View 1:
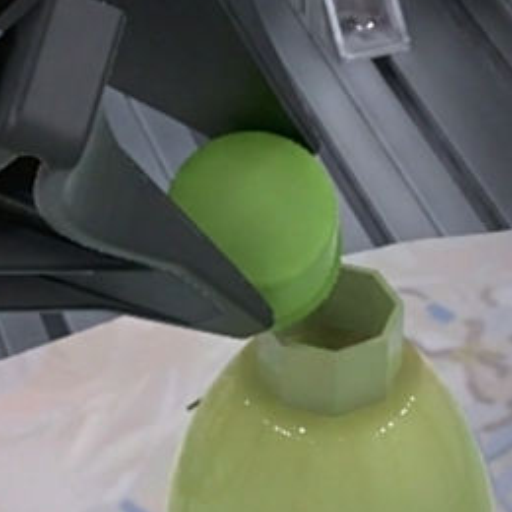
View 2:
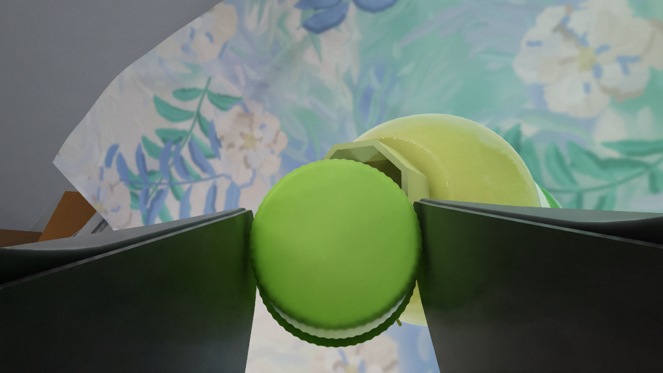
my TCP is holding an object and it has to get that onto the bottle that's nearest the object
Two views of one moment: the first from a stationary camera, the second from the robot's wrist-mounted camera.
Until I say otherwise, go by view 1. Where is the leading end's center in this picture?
(250, 248)
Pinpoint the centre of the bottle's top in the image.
(330, 307)
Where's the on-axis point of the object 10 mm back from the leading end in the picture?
(250, 228)
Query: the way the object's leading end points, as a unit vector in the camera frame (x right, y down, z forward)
[0.08, 0.29, 0.95]
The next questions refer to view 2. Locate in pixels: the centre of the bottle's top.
(355, 195)
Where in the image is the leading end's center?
(336, 262)
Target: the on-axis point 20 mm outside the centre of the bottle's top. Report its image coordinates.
(311, 181)
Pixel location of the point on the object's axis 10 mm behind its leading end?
(336, 251)
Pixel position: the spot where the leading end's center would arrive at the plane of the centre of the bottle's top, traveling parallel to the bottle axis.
(357, 263)
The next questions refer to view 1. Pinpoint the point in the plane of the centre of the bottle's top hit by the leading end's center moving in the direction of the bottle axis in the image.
(251, 291)
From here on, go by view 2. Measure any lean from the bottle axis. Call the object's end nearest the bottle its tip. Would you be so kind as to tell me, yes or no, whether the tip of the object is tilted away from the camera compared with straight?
Yes
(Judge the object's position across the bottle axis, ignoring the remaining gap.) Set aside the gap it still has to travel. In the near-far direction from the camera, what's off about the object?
It's too near the camera.
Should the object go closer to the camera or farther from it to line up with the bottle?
Farther
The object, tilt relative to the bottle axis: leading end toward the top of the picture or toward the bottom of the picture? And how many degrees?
15° down
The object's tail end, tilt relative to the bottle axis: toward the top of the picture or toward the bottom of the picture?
Up
